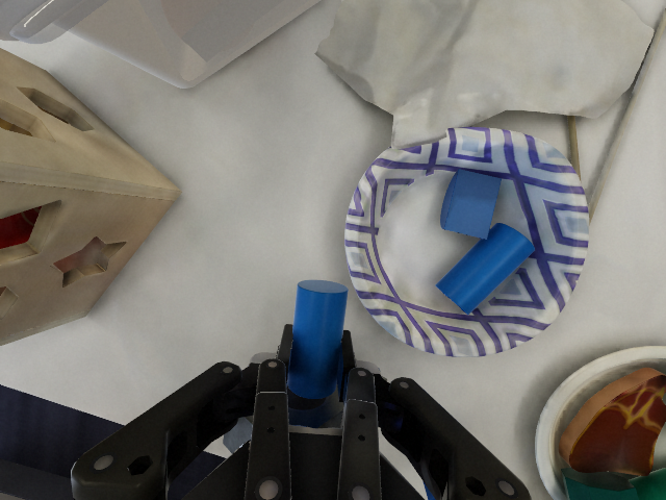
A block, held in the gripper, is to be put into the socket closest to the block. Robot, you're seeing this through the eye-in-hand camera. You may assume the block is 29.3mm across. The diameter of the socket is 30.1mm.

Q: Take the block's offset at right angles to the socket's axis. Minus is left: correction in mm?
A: -5.6 mm

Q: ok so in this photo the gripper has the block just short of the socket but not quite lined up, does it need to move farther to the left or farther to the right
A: farther to the left

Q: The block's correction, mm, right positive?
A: -5.6 mm
